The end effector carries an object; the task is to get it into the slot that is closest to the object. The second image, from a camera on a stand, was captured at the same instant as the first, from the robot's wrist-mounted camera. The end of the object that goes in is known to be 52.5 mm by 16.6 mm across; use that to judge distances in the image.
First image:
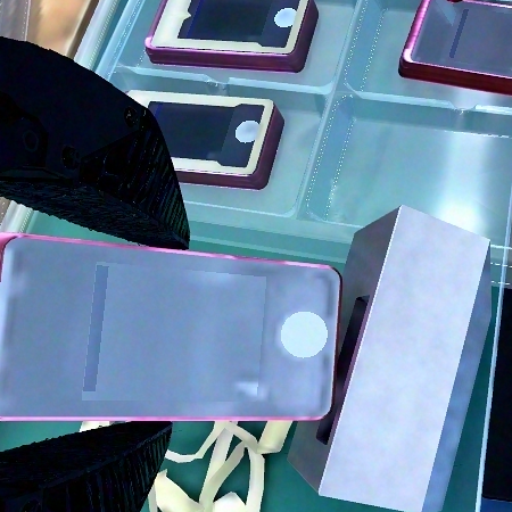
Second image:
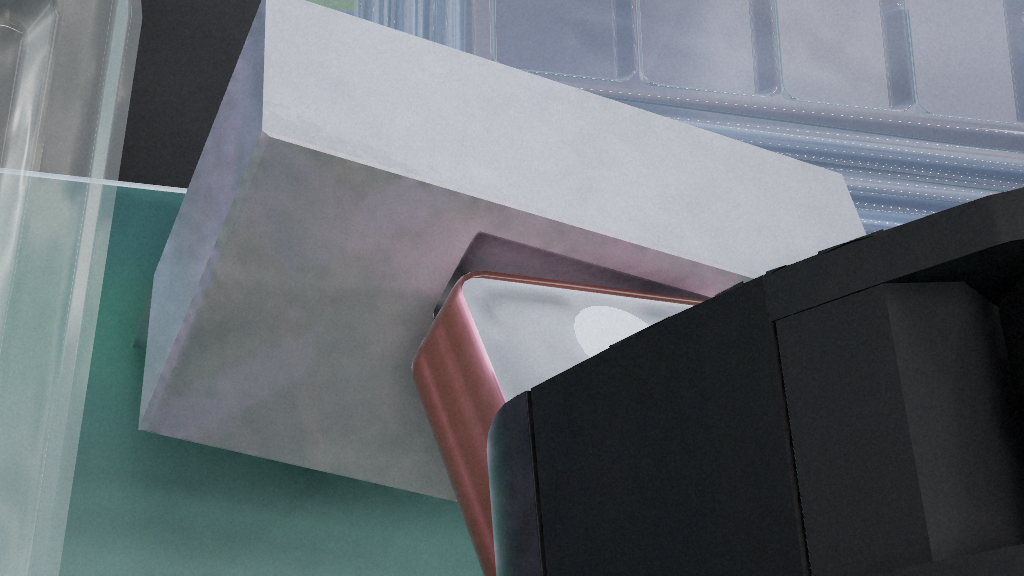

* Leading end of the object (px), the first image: [333, 342]
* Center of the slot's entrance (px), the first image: [342, 367]
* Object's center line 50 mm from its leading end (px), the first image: [179, 334]
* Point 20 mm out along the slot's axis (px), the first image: [287, 352]
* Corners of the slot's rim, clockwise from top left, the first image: [356, 297], [370, 294], [326, 446], [315, 438]
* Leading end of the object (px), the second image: [583, 326]
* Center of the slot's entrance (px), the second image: [617, 320]
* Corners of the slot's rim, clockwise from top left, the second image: [476, 230], [800, 322], [744, 401], [429, 318]
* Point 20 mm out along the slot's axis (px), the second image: [638, 415]
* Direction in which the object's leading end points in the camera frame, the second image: [-0.30, -0.69, 0.66]
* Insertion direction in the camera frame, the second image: [-0.10, -0.65, 0.75]
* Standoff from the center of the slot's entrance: 6.0 mm
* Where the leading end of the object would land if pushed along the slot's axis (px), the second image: [577, 298]
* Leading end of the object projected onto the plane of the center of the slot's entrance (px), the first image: [349, 346]

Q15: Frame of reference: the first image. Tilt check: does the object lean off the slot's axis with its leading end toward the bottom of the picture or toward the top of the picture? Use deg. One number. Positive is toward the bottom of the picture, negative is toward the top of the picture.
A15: -13.0

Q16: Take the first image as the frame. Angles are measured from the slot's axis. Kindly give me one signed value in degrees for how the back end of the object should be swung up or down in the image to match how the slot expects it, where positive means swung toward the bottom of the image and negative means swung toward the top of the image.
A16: -13.0°

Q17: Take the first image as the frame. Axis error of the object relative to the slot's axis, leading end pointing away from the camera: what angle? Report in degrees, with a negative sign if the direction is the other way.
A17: +0.7

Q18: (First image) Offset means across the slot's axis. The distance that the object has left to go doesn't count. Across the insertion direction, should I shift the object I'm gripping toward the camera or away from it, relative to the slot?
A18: I should shift it away from the camera.

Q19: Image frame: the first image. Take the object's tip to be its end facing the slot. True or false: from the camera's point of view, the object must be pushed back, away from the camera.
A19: True

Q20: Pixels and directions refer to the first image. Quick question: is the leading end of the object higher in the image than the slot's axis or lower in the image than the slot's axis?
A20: Higher

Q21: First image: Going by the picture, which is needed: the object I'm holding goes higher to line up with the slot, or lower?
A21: lower

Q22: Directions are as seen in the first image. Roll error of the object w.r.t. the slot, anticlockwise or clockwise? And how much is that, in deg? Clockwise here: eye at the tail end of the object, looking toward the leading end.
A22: Clockwise, 0.9 degrees

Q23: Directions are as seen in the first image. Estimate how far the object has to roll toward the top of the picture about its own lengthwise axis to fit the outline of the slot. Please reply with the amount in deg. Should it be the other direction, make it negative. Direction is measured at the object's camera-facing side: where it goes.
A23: +0.9

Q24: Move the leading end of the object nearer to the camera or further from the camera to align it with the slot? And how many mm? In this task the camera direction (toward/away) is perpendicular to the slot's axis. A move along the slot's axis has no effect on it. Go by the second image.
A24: Further, 5.8 mm

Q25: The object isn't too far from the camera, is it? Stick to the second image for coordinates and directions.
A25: No, it isn't.
